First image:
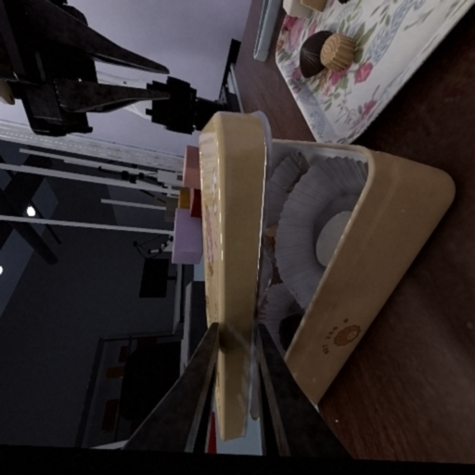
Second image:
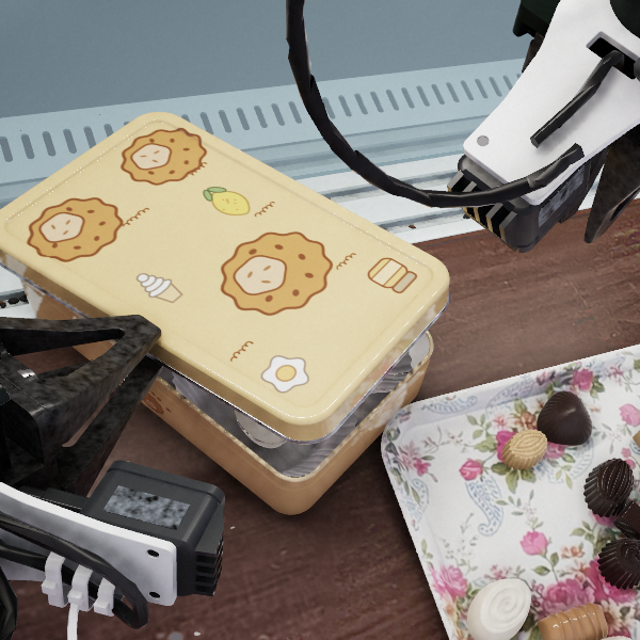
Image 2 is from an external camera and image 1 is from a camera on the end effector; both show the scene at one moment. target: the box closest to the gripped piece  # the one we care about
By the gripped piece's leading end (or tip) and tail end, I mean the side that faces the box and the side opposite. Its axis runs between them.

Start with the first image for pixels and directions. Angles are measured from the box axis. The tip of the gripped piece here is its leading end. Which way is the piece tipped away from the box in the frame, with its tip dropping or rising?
rising
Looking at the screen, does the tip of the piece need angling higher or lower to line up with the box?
Lower
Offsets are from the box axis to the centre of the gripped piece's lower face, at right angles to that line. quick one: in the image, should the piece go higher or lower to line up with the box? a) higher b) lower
a
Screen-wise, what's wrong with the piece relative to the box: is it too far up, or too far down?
It's too far down on the screen.
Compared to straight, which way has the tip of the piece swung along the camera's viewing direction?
Toward the camera
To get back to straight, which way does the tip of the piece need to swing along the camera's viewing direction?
Away from the camera
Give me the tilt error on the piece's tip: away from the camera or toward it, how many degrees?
Toward the camera, 8°
